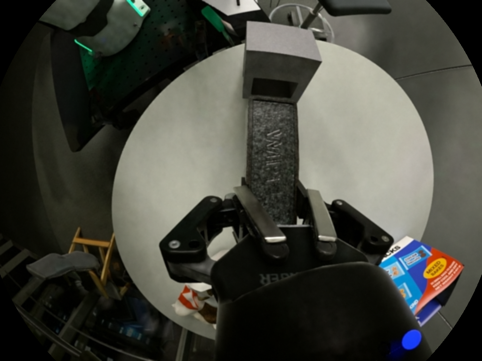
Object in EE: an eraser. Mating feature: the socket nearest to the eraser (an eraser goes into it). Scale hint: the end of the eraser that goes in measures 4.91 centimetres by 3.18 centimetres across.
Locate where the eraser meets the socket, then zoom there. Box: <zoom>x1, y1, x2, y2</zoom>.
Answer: <zoom>170, 10, 400, 240</zoom>
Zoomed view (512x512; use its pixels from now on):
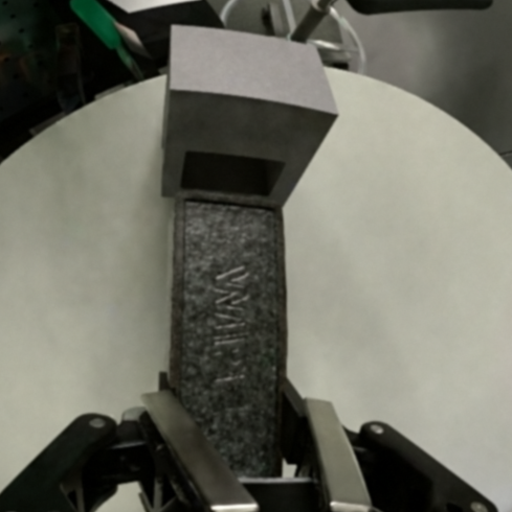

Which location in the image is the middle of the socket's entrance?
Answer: (231, 174)

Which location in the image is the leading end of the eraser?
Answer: (222, 209)

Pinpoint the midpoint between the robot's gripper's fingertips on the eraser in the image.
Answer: (220, 393)

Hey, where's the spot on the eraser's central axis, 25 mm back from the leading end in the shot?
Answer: (223, 258)

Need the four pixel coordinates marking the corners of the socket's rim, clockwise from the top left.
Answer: (185, 150), (286, 162), (268, 196), (179, 188)

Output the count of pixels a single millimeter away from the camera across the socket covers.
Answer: 1.1

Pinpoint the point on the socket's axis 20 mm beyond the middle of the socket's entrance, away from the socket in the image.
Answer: (232, 205)

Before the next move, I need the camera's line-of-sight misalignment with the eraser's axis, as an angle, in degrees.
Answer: 62.9

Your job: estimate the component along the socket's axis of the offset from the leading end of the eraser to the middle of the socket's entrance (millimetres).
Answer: 27

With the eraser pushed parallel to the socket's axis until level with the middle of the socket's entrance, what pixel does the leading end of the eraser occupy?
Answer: (220, 165)

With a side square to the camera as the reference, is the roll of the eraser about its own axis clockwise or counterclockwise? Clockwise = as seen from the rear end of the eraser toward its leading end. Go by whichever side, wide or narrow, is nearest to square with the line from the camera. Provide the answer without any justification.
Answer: Clockwise

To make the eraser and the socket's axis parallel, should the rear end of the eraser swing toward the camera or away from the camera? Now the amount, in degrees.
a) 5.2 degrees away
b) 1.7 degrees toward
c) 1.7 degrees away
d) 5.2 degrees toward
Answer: d

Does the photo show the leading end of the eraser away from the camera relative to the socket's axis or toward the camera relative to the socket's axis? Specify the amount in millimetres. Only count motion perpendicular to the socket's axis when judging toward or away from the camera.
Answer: 8 mm toward

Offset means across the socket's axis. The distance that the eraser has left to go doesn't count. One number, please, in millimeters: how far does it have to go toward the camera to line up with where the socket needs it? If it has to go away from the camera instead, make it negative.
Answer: -8 mm

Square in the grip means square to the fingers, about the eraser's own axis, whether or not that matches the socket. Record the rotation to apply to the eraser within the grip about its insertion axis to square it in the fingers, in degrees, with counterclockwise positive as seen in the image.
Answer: +2.2°

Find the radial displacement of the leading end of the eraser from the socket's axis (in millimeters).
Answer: 10
